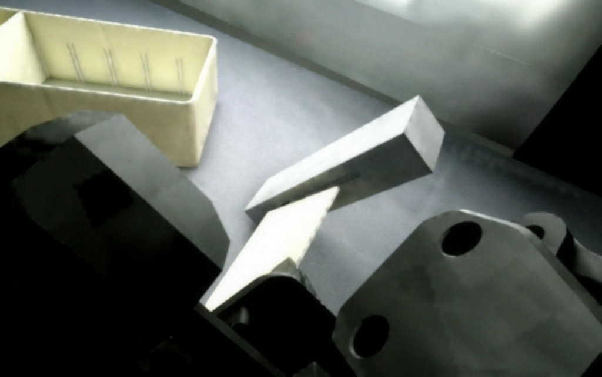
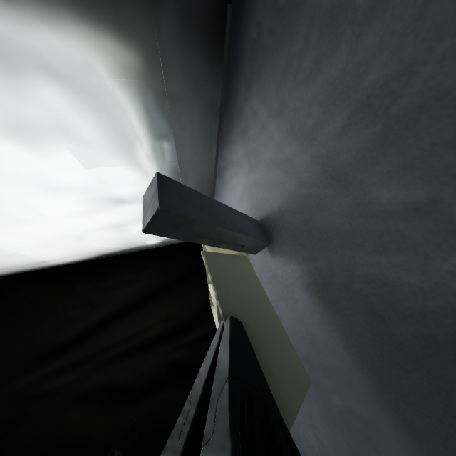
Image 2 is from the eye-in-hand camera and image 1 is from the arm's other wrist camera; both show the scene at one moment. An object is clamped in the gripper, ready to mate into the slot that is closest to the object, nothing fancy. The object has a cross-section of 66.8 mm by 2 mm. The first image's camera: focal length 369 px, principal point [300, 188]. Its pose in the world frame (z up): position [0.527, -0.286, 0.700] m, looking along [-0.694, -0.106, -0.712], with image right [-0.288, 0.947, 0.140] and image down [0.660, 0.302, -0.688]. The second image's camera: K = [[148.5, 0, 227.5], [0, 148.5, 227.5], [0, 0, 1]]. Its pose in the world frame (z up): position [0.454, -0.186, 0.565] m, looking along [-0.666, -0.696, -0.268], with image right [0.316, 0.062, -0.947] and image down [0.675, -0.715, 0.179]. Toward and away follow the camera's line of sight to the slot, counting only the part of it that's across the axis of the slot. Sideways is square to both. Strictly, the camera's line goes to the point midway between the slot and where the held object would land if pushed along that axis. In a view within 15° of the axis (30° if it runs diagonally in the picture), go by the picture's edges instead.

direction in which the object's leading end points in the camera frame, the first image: [0.42, -0.66, 0.62]
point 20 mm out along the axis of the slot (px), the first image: [304, 212]
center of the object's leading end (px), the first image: [300, 201]
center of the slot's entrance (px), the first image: [316, 191]
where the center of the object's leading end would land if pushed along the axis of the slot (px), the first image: [307, 190]
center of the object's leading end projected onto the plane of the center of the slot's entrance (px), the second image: [223, 244]
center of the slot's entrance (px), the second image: [222, 241]
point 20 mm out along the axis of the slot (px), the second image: [228, 259]

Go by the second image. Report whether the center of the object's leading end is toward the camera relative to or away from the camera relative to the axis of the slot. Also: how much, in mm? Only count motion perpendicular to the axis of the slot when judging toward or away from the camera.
away, 6 mm

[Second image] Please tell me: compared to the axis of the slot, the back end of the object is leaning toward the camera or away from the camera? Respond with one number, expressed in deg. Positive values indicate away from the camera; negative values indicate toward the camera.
1
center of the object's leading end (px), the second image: [227, 254]
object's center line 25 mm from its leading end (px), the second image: [237, 277]
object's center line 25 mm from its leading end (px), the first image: [282, 230]

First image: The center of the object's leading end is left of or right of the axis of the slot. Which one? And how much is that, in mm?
left, 5 mm

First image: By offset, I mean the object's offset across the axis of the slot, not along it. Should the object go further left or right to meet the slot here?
right
